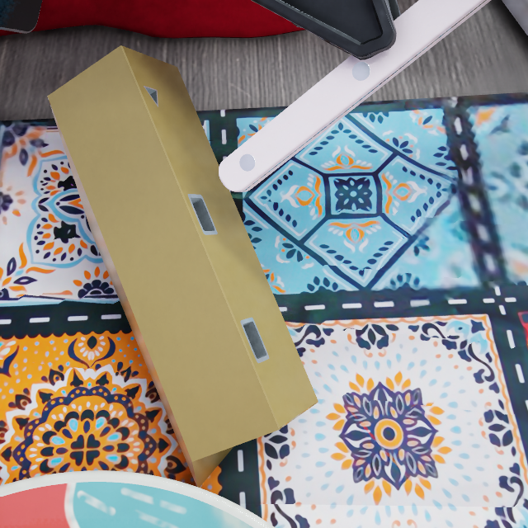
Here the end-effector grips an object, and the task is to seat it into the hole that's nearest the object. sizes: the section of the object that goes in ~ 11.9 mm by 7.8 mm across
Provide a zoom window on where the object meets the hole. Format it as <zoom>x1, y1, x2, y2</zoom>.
<zoom>120, 80, 350, 310</zoom>
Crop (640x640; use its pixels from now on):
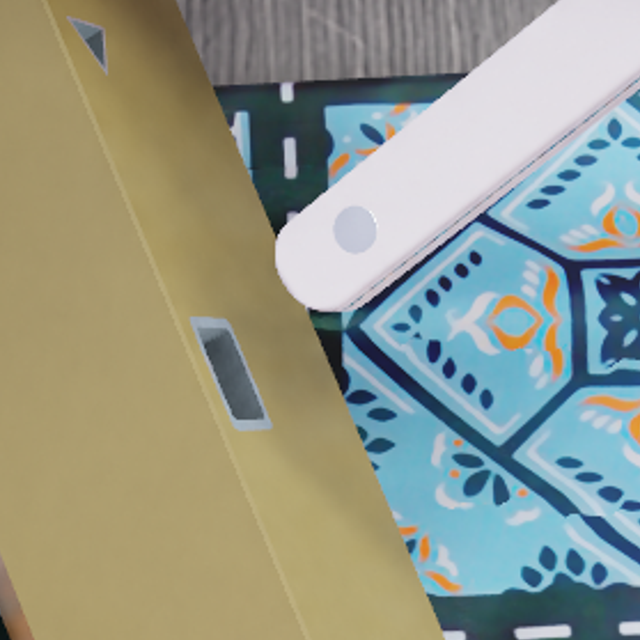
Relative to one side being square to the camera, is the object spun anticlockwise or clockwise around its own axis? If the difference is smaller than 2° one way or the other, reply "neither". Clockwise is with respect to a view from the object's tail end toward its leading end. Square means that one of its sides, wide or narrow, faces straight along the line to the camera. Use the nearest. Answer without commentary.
Clockwise
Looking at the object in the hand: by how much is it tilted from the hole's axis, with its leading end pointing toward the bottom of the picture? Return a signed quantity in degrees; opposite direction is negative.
9
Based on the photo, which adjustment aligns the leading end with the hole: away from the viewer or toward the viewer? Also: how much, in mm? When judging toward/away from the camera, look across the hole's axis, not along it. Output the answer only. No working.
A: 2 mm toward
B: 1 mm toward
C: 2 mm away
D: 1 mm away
C
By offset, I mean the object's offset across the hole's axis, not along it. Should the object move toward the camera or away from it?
away
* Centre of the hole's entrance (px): (231, 373)
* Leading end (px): (297, 287)
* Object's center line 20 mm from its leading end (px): (424, 185)
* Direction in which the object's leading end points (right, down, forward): [-0.75, 0.54, 0.37]
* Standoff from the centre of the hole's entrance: 14 mm
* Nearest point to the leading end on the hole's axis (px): (324, 323)
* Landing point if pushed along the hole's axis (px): (204, 338)
